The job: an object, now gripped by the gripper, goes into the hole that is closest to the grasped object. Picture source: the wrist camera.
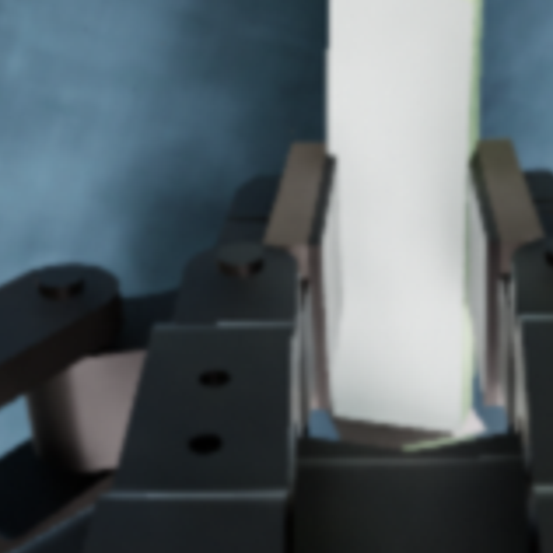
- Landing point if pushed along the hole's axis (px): (403,428)
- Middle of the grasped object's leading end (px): (403,411)
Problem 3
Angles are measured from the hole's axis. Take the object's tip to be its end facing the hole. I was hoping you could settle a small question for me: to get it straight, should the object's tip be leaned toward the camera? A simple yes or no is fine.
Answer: No
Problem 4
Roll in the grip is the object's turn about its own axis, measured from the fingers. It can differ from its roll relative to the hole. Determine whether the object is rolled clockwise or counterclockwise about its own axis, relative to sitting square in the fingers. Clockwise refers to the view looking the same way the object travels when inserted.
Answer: Clockwise
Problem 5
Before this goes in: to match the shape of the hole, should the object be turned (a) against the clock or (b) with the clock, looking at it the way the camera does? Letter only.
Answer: a
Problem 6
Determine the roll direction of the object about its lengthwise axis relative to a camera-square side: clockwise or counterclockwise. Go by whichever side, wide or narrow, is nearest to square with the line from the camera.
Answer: Clockwise
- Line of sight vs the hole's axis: 51°
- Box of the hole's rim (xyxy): [325, 385, 486, 456]
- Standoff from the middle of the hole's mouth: 3 mm
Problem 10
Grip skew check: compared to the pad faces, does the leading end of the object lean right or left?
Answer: Left
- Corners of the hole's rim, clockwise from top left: (325,407), (458,385), (486,430), (345,456)
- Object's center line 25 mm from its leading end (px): (406,261)
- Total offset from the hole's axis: 2 mm
